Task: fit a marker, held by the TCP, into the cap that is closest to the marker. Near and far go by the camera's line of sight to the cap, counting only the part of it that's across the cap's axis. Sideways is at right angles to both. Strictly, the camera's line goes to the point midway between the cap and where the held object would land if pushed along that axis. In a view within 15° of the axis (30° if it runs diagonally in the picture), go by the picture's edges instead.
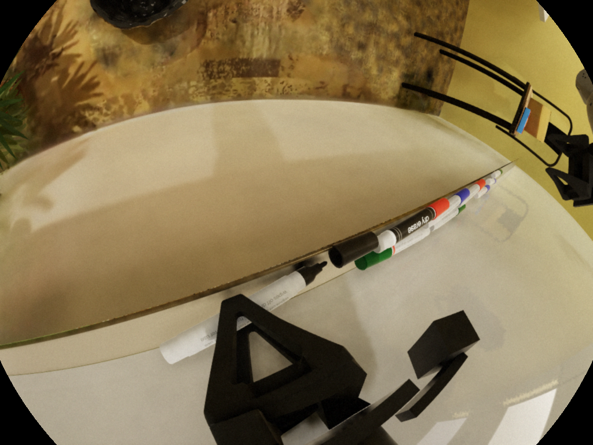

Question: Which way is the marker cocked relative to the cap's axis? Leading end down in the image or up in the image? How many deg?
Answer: 8° up
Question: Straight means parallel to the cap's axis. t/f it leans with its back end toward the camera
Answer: true
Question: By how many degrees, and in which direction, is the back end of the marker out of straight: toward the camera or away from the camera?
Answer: 2°, toward the camera
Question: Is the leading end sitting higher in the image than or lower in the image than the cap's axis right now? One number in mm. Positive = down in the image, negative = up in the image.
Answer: 0.9
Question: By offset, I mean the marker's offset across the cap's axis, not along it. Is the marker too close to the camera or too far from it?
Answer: Too far
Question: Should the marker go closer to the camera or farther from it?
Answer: Closer
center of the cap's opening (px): [335, 256]
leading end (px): [326, 262]
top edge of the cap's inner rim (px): [331, 247]
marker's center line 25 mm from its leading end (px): [301, 278]
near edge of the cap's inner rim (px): [340, 254]
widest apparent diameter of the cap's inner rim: 20 px
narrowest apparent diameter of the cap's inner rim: 11 px
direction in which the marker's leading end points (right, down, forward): [0.78, -0.37, 0.50]
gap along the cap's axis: 1.3 mm
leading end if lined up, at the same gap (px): [334, 257]
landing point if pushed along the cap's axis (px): [328, 261]
